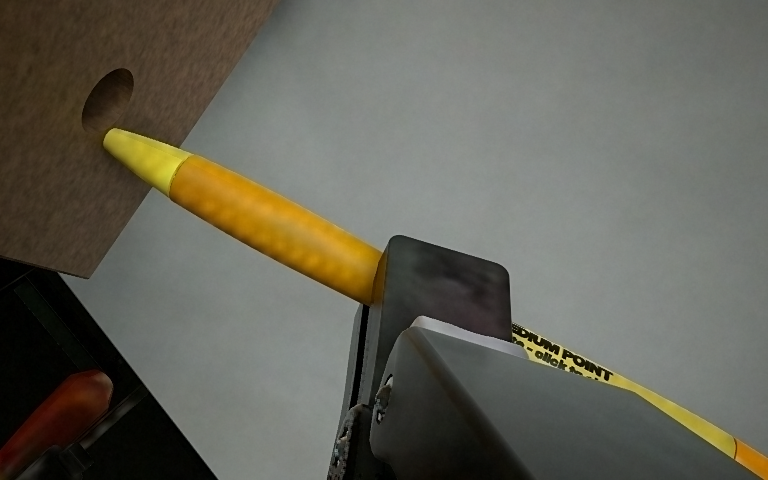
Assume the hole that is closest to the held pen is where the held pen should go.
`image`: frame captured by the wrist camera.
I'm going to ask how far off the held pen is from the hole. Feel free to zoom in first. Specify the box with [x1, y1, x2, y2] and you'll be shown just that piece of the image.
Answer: [50, 0, 310, 260]
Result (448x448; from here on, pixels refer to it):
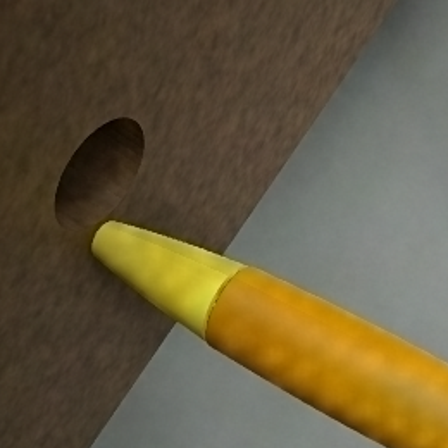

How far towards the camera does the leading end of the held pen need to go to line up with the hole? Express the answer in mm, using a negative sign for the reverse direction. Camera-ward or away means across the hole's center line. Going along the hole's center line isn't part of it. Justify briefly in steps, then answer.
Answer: Leading end at (102, 237), hole at (100, 175)
Gap along the axis ≈ 0.4 mm
Pushed straight in, it lands at (99, 235)
Its miss has a component of 32.6 px farther from the camera
Scale that way ≈ 4.84 px/mm
Offset = 32.6 / 4.84 = 6.7 mm
Answer: 6.7

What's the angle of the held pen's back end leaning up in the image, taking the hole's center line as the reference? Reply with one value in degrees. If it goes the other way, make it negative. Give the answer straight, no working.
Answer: 4
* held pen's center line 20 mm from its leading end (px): (267, 325)
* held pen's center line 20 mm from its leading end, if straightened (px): (258, 337)
